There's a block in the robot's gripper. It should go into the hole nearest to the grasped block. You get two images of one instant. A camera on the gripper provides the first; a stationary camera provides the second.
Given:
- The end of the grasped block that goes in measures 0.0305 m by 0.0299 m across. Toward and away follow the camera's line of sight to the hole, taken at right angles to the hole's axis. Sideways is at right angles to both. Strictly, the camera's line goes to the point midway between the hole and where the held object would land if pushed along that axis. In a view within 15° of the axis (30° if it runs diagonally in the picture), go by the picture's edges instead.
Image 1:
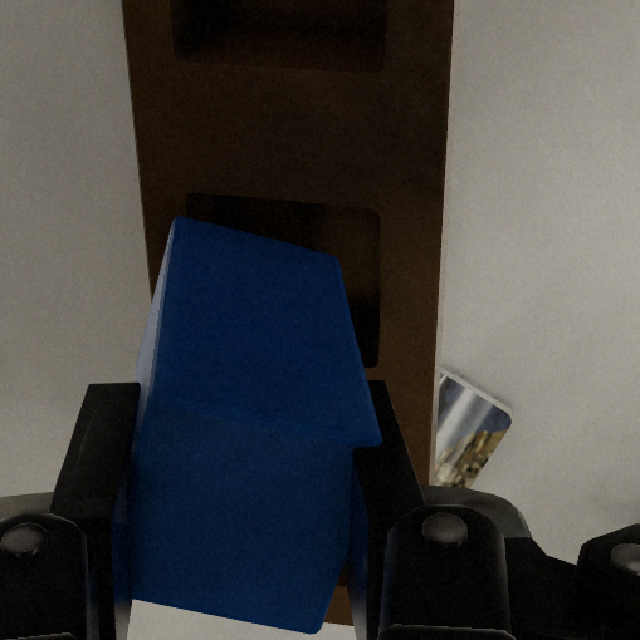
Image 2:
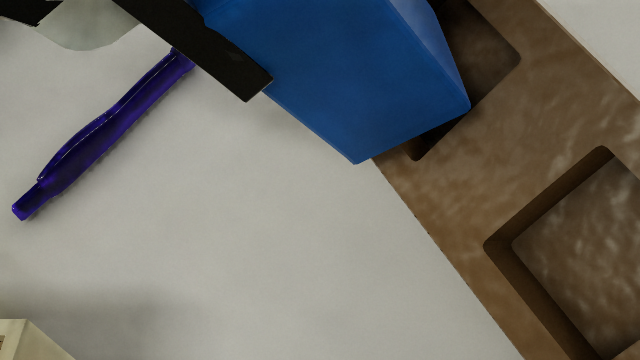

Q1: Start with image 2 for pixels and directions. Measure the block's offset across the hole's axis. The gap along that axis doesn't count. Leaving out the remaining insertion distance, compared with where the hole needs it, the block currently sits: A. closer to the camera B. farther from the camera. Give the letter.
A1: B
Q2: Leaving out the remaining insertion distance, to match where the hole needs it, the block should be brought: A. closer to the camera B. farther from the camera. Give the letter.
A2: A
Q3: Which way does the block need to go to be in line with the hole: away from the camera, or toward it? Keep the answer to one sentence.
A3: It needs to go toward the camera.
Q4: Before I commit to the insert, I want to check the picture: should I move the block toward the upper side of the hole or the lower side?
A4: Move it toward the upper side in the picture.
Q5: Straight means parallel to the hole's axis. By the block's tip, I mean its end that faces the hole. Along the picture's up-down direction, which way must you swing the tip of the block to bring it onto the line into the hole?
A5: Upward
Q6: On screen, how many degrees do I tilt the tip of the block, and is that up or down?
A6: 15.9°, up
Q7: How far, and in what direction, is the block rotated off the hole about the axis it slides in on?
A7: 15.9 degrees clockwise
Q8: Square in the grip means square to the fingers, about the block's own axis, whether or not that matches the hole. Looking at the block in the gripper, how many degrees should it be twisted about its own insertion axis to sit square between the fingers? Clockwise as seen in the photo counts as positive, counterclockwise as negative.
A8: -14.9°
